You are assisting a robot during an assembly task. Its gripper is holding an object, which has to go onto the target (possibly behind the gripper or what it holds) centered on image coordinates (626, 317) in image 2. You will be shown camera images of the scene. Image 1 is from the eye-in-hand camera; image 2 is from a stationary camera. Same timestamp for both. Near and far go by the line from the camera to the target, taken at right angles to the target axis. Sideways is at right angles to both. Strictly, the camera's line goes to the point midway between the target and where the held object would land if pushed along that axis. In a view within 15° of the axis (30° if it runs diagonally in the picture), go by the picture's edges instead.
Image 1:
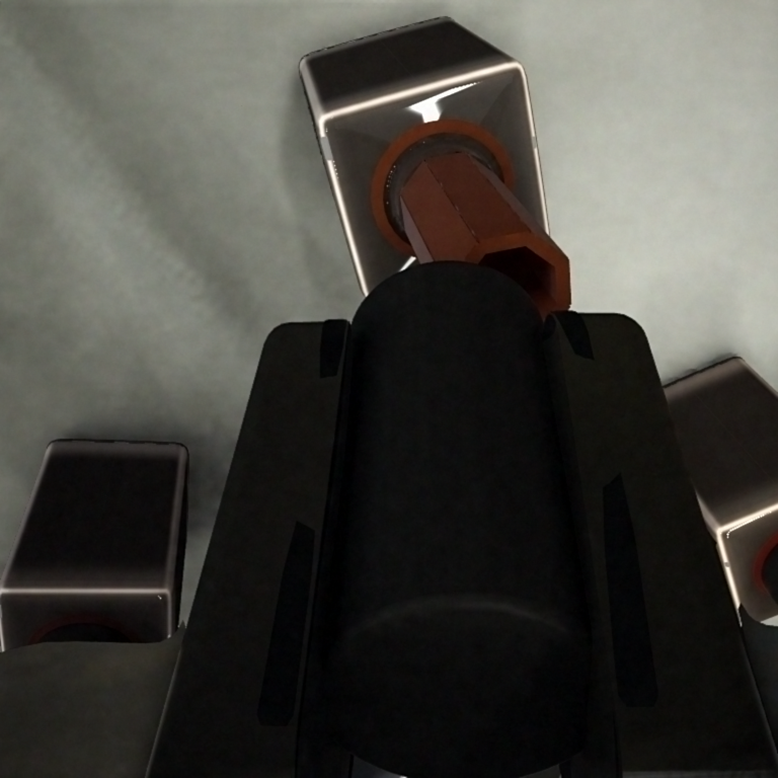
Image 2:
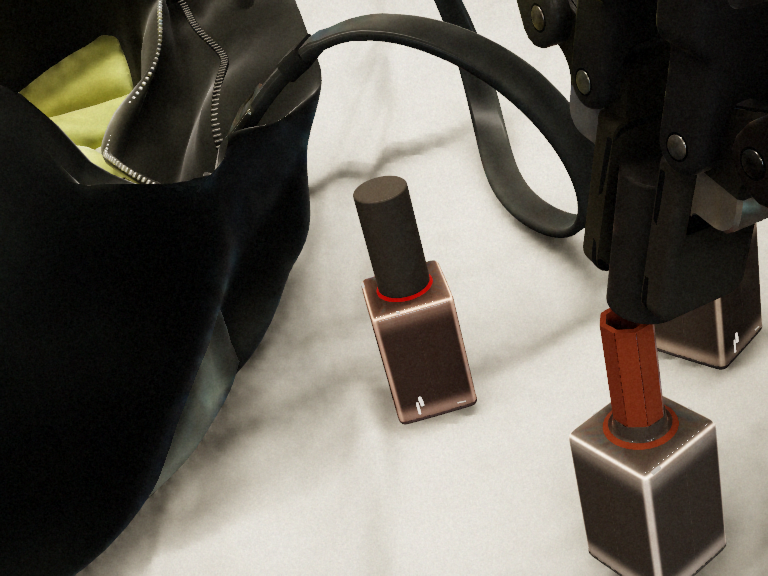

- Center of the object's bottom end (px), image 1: (446, 346)
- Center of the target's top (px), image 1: (509, 294)
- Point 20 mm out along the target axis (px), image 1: (577, 399)
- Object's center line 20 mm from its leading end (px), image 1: (454, 510)
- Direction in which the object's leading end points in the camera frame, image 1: [0.02, -0.59, 0.80]
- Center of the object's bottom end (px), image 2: (644, 300)
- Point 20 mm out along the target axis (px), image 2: (616, 244)
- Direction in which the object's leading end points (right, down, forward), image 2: [0.05, 0.79, 0.61]
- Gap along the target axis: 8.4 mm
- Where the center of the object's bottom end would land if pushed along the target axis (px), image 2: (648, 331)
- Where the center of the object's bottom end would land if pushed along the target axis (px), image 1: (428, 306)

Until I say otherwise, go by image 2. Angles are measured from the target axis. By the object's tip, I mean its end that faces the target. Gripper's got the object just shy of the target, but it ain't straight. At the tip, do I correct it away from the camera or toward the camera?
Toward

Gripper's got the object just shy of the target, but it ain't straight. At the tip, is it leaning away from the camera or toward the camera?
Away

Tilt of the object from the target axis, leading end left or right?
Left

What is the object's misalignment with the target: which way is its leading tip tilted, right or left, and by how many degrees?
Left, 11 degrees

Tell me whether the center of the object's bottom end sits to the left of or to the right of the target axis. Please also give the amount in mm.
Right, 4.6 mm

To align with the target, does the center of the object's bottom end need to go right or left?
Left

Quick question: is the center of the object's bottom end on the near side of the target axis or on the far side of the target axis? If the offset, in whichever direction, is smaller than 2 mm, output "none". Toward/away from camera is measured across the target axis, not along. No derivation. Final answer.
Near side

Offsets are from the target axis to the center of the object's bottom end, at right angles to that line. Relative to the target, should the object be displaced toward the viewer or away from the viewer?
Away from the viewer
